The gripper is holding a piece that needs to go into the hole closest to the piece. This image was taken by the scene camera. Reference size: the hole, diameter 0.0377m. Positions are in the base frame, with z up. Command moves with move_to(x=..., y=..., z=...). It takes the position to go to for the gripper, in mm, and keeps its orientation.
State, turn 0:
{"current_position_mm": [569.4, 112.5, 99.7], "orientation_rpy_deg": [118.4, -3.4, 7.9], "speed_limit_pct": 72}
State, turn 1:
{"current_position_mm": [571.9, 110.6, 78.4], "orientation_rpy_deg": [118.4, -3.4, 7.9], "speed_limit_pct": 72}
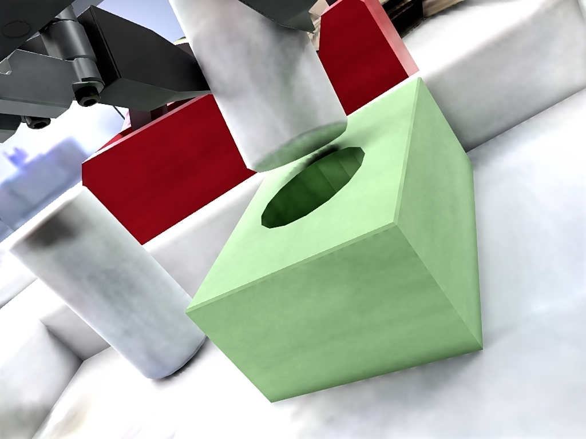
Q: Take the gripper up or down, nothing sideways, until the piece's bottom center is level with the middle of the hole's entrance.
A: move_to(x=571.9, y=110.6, z=71.0)

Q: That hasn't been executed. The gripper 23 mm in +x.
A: move_to(x=594.9, y=110.6, z=78.4)

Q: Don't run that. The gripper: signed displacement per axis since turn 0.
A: [2.5, -1.9, -21.3]
